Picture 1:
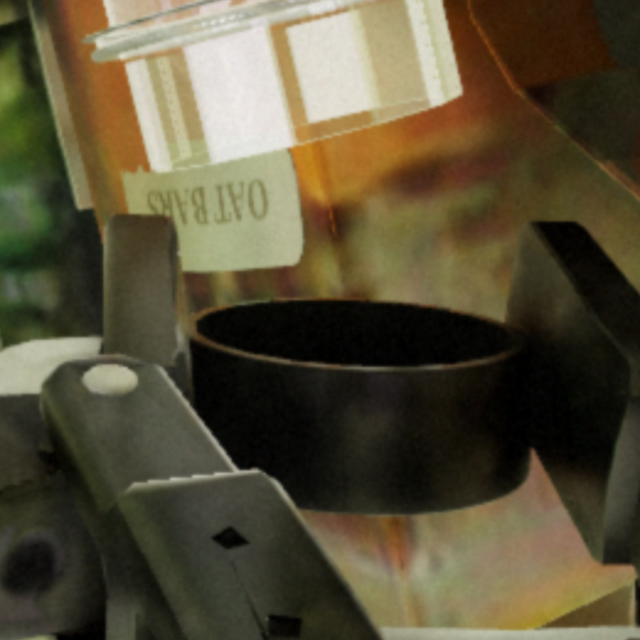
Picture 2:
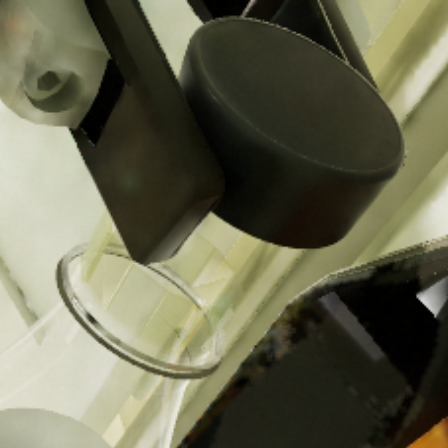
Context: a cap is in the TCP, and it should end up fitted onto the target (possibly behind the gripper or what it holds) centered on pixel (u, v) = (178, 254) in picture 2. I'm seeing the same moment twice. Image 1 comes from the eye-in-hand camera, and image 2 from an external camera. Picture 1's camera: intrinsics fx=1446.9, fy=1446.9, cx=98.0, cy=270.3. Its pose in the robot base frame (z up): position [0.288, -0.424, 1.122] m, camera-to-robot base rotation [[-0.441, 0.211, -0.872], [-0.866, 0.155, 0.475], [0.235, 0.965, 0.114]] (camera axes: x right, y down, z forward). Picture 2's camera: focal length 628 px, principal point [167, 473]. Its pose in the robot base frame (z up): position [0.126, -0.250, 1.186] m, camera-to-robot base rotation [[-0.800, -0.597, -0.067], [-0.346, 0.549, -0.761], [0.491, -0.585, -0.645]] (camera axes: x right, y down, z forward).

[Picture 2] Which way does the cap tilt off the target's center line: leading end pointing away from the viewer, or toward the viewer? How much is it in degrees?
Away, 13°
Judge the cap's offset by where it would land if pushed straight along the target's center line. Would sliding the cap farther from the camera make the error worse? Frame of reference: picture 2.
No
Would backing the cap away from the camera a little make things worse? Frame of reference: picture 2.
No
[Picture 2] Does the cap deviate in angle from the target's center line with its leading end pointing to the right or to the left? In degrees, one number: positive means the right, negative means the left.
4
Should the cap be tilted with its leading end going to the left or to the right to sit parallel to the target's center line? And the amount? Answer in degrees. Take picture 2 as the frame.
Left, 4°
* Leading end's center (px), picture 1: [352, 327]
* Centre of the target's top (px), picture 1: [303, 134]
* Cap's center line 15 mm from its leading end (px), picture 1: [348, 457]
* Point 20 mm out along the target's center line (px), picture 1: [344, 316]
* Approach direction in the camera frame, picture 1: [-0.24, -0.97, -0.11]
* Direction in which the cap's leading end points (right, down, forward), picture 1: [0.00, -0.98, -0.18]
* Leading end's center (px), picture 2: [260, 173]
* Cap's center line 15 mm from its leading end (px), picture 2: [304, 93]
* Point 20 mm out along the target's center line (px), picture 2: [233, 166]
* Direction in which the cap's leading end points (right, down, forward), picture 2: [-0.36, 0.47, 0.81]
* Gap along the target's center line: 22.3 mm
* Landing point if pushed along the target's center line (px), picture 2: [196, 271]
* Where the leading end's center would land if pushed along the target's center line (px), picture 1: [308, 131]
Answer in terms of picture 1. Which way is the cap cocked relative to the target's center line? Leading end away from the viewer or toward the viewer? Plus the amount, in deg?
Toward, 2°
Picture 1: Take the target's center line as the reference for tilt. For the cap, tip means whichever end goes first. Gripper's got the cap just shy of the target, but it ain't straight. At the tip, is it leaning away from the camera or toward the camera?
Toward
